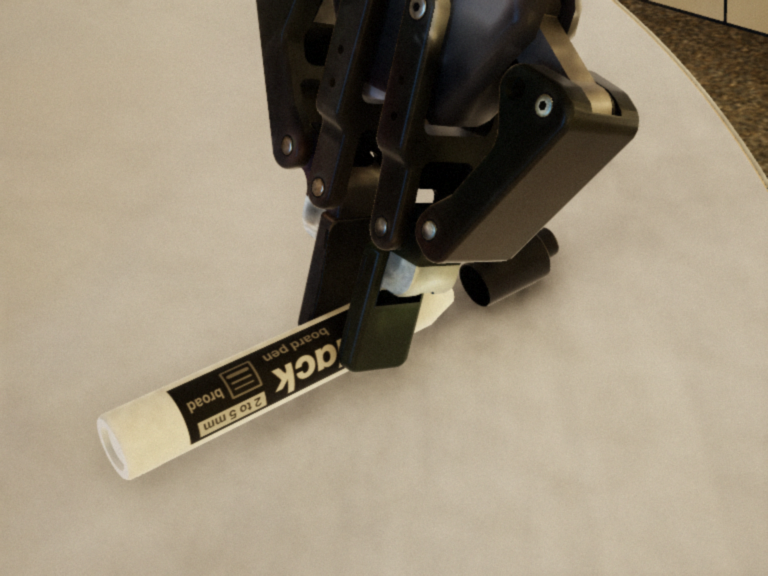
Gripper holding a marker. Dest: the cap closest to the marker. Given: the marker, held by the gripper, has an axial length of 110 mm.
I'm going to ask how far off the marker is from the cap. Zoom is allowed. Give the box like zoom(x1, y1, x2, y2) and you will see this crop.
zoom(410, 210, 520, 320)
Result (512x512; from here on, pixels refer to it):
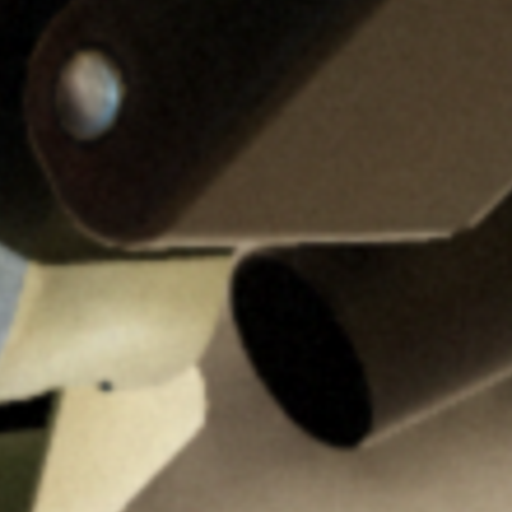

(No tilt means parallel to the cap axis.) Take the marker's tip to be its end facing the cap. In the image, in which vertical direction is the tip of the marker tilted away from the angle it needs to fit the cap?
Down

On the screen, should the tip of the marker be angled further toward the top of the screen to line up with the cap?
Yes

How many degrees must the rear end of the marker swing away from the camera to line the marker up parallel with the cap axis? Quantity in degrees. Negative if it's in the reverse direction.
5

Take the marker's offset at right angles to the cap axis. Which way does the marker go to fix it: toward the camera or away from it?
Away from the camera, 3 mm.

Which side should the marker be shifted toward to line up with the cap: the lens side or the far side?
the far side

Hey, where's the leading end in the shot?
(166, 376)

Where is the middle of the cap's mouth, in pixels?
(304, 349)

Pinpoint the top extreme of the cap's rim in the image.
(246, 255)

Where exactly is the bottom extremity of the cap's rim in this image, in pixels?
(361, 443)

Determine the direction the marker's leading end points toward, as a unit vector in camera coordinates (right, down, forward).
[0.80, -0.37, 0.47]

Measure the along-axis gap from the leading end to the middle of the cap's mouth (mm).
11 mm

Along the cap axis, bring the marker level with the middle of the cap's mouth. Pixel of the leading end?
(295, 298)
